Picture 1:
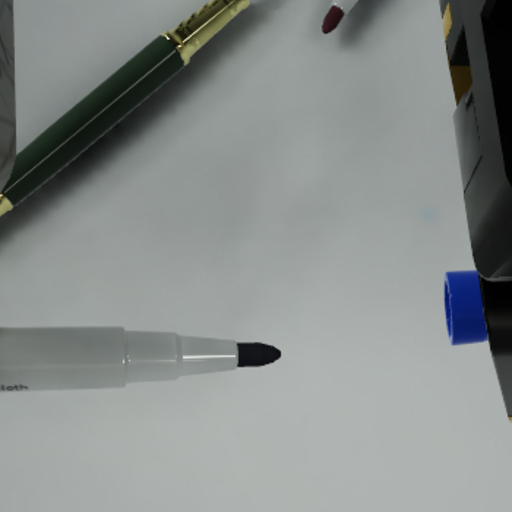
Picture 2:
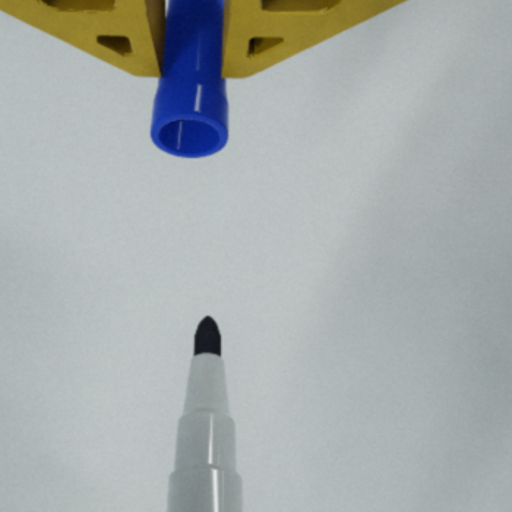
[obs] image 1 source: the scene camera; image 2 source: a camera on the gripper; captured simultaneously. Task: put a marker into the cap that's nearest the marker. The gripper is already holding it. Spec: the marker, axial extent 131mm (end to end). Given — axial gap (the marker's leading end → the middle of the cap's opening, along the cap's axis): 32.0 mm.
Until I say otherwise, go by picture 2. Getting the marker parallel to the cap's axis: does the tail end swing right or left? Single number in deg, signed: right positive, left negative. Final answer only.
-1.1
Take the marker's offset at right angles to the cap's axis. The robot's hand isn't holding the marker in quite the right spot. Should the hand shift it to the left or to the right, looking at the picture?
It should shift it to the left.
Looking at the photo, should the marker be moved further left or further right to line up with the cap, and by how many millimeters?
Further left, 5 mm
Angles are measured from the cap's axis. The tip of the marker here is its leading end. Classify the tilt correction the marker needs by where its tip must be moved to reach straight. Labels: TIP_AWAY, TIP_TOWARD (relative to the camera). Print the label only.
TIP_TOWARD
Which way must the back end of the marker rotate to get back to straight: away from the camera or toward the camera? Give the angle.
Away from the camera, 15.9°
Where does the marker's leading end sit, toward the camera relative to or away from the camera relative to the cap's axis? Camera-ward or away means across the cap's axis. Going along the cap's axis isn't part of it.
away
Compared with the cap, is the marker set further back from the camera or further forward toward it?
Further back
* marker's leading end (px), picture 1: (280, 354)
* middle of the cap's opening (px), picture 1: (447, 309)
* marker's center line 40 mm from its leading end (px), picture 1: (63, 358)
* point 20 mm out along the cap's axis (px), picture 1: (341, 319)
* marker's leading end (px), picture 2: (208, 317)
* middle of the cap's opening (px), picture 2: (189, 137)
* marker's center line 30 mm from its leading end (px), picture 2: (204, 484)
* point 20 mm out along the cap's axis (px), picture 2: (183, 244)
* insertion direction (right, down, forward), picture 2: [0.06, -0.98, 0.19]
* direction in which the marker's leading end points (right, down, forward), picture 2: [0.04, -0.89, 0.45]
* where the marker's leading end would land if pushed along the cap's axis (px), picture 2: (216, 146)
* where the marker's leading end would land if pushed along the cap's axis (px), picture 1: (450, 338)
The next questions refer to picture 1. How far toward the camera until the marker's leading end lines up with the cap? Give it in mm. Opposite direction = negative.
0
